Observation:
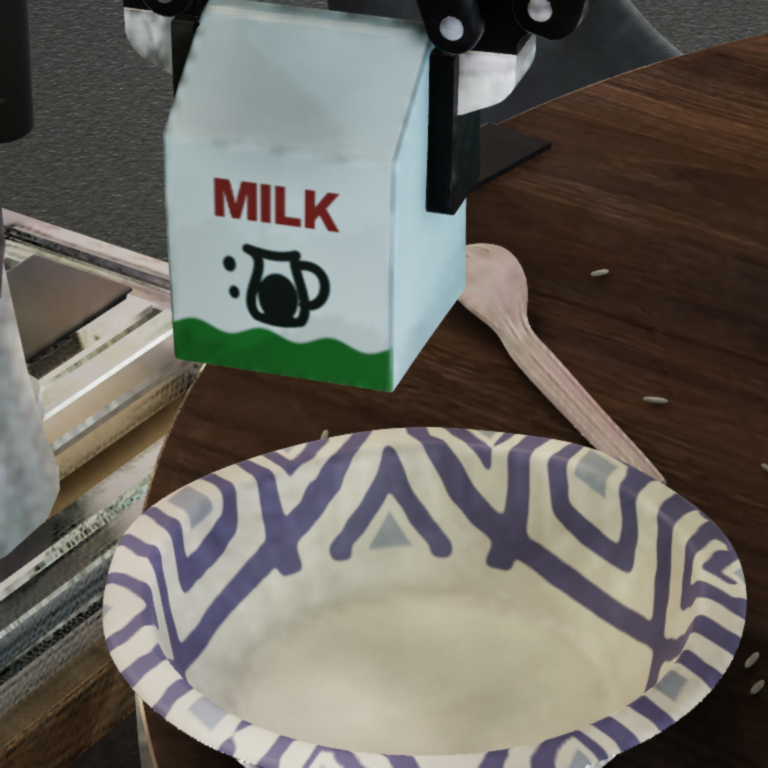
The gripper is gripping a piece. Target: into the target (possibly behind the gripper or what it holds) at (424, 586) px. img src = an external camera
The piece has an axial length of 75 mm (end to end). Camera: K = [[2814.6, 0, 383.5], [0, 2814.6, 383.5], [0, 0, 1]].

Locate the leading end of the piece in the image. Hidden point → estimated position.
(322, 326)
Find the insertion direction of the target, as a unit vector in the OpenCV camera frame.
[0.01, 0.87, 0.50]
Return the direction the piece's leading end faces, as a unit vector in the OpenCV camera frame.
[0.00, 0.87, 0.49]
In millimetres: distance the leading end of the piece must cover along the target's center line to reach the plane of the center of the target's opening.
70.7 mm
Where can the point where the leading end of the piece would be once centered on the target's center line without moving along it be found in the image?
(423, 322)
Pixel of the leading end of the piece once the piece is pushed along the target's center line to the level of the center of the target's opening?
(328, 591)
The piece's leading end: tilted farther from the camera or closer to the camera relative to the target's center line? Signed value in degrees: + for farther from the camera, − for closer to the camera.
0
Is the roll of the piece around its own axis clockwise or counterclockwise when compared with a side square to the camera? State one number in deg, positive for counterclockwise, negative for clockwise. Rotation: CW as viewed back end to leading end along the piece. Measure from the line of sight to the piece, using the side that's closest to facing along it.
-21
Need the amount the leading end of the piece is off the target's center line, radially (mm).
22.6
